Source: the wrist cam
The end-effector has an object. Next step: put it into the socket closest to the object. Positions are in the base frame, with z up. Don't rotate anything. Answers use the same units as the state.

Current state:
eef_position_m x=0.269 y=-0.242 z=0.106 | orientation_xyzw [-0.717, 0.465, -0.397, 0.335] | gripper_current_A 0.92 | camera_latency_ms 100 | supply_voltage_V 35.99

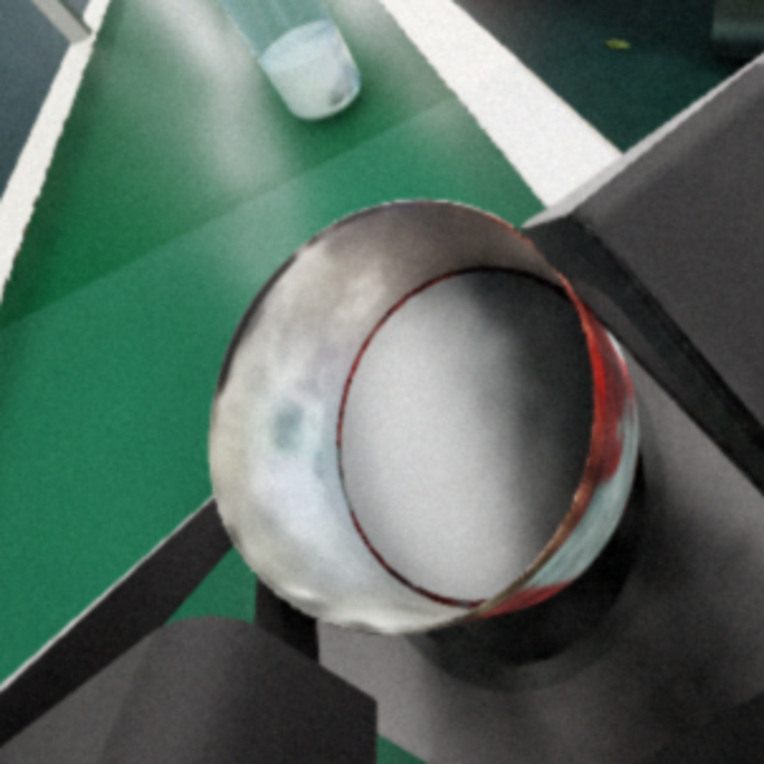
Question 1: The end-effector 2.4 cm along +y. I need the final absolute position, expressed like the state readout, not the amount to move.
x=0.269 y=-0.218 z=0.106
